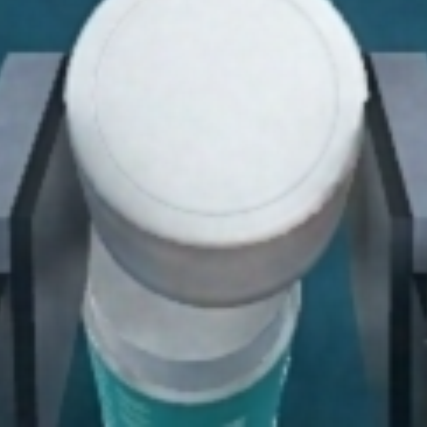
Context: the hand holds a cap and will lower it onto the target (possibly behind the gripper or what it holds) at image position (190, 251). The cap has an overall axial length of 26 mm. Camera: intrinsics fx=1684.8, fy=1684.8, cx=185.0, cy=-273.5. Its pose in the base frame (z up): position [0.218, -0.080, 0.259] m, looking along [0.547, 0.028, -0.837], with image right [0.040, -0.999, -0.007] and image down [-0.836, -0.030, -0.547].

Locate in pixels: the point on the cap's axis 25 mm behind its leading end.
(216, 94)
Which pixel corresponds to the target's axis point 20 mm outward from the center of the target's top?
(189, 190)
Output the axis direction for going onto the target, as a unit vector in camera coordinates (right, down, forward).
[0.01, 0.55, 0.84]
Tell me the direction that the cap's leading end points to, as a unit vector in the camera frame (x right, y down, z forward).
[0.02, 0.49, 0.87]
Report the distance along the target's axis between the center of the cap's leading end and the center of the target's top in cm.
1.79 cm
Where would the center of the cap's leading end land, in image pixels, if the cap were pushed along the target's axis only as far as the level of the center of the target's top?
(214, 228)
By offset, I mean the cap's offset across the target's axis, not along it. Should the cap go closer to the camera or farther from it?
Closer
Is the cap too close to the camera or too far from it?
Too far
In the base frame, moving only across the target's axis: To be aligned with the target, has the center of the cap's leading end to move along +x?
no
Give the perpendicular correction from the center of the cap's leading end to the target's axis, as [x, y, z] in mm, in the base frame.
[-2.5, 2.4, 0.0]
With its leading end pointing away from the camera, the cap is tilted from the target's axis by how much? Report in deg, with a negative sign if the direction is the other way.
+4
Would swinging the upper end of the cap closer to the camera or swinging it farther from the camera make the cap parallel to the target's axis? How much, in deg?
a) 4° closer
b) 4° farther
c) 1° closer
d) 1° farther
b
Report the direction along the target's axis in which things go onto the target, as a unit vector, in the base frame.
[0.00, 0.00, -1.00]
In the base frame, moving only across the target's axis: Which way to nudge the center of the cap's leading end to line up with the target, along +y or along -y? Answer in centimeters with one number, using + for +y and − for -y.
+0.24
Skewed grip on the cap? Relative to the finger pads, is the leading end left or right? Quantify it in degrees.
left, 1°
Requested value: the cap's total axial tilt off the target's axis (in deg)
4°
